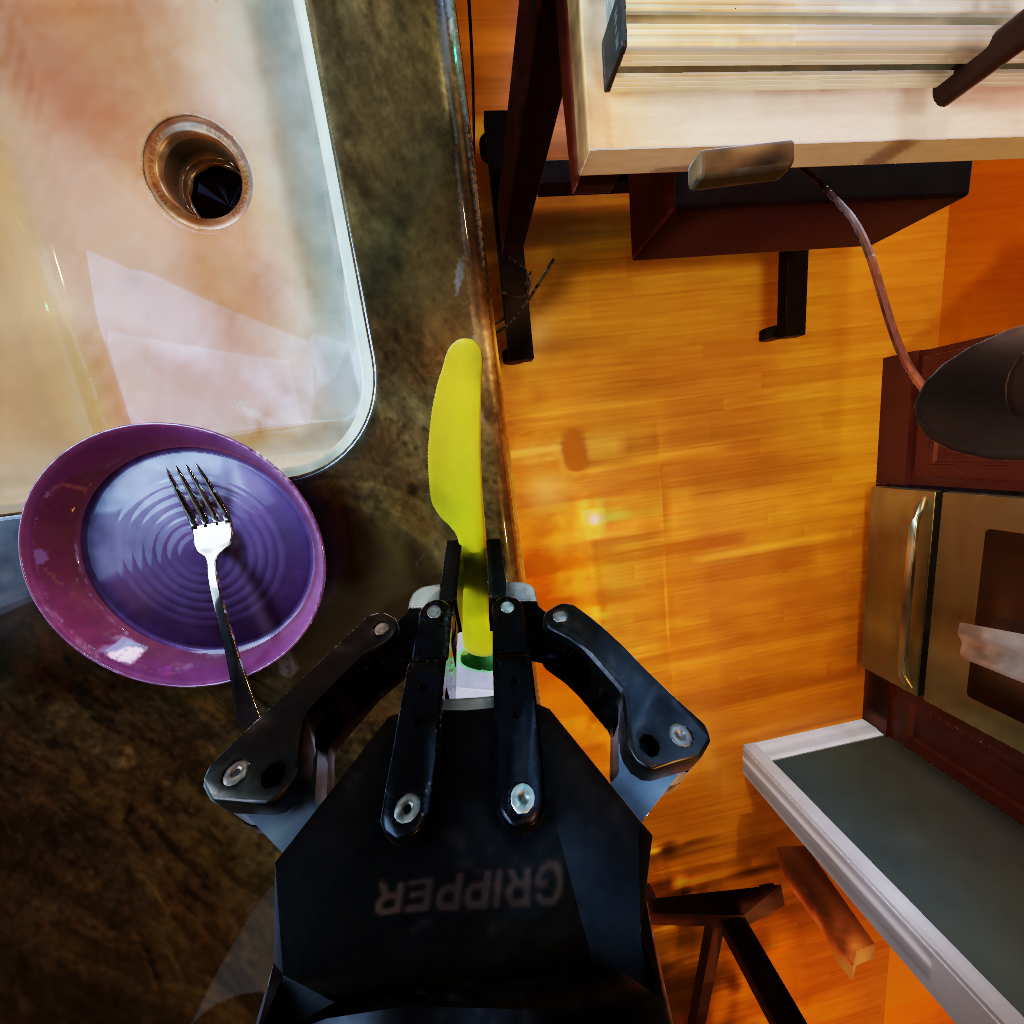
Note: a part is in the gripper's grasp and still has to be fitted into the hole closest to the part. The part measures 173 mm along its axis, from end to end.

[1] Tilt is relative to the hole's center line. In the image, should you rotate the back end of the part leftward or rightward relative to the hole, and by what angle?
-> Rightward, 8°
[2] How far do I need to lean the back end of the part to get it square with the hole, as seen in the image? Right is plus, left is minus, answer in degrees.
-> 8°
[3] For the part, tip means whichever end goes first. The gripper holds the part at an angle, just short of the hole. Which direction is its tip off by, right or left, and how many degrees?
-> Right, 8 degrees
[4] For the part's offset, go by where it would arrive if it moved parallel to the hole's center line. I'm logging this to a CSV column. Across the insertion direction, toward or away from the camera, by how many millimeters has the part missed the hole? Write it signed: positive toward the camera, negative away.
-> 3
